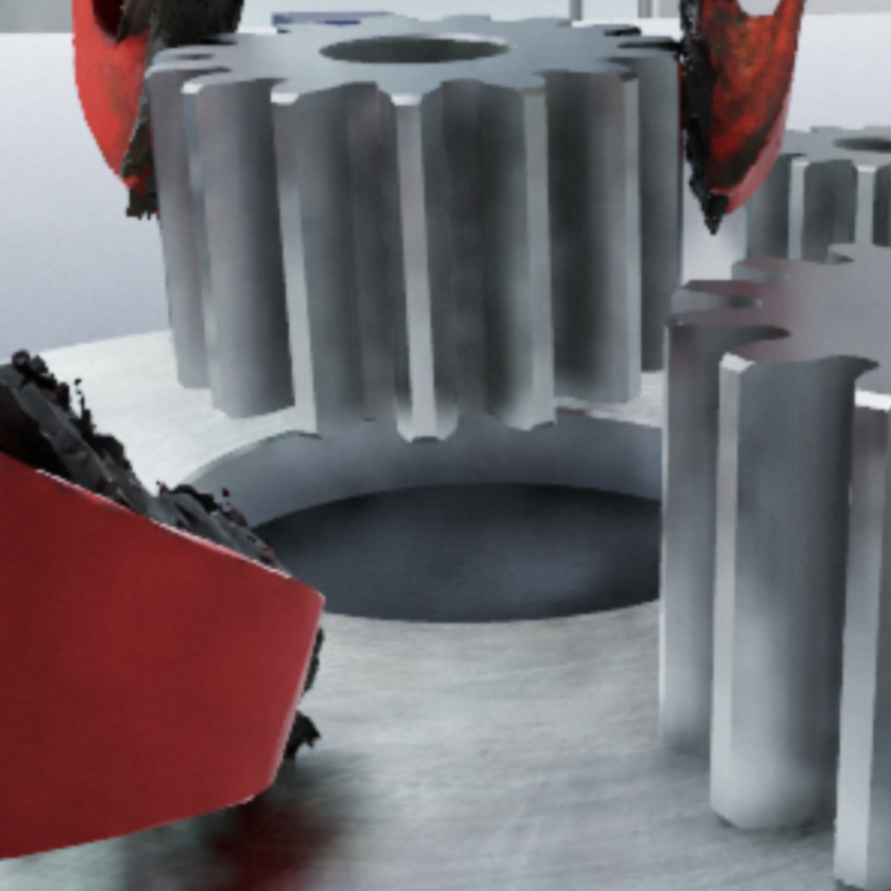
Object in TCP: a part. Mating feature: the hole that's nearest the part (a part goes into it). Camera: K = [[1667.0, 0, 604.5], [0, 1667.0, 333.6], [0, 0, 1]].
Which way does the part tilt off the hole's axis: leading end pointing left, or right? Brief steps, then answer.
Leading end at (433, 349)
20 mm back along its center line: (421, 114)
If it were straight, that would be at (428, 111)
The difference has a component of 6.7 px left
At about 12.46 px/mm, that's 6.7 / 12.46 = 0.5 mm
Its top leans asin(0.5 / 20) = 1° that way, so its leading end points right
Final answer: Right
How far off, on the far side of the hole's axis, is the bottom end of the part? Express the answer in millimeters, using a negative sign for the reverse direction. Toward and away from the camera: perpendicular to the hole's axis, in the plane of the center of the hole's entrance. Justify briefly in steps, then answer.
Leading end at (433, 349), hole at (482, 494)
Gap along the axis ≈ 11.0 mm
Pushed straight in, it lands at (436, 474)
Its miss has a component of 21.5 px away from the camera
Scale that way ≈ 3.93 px/mm
Offset = 21.5 / 3.93 = 5.5 mm
Final answer: 5.5
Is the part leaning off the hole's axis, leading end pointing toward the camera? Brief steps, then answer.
Leading end at (433, 349)
20 mm back along its center line: (421, 114)
If it were straight, that would be at (428, 111)
The difference has a component of 2.0 px toward the camera
At about 1.45 px/mm, that's 2.0 / 1.45 = 1.4 mm
Its top leans asin(1.4 / 20) = 4° that way, so its leading end points away from the camera
Final answer: No
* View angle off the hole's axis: 70 deg
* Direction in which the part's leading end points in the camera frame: [0.02, 0.95, 0.31]
